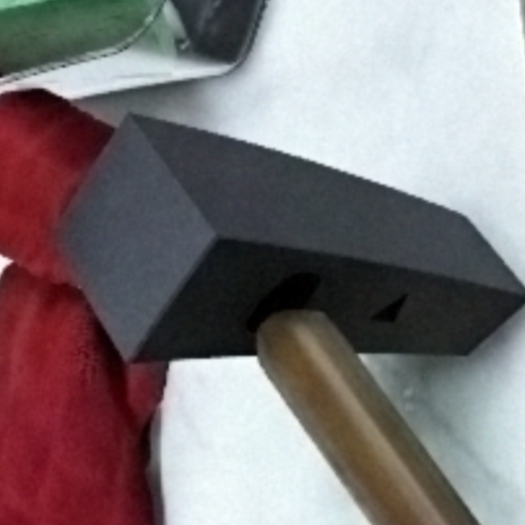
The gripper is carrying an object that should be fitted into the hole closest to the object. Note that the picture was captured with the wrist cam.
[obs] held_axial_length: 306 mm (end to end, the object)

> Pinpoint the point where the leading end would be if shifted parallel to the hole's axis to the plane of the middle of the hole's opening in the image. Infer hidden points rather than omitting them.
(275, 316)
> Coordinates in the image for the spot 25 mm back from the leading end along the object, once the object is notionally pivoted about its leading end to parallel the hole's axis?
(346, 414)
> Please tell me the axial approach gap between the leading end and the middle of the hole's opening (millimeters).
2.6 mm
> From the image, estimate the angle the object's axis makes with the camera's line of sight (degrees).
64°
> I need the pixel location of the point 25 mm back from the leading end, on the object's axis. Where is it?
(346, 415)
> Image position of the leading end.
(281, 324)
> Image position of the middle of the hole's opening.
(283, 303)
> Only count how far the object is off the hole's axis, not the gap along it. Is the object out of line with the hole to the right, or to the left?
left
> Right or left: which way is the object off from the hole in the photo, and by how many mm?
Left, 2.8 mm
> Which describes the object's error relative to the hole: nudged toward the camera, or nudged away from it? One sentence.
It's nudged away from the camera.
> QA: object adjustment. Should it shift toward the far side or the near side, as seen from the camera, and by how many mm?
Near side, 2.6 mm
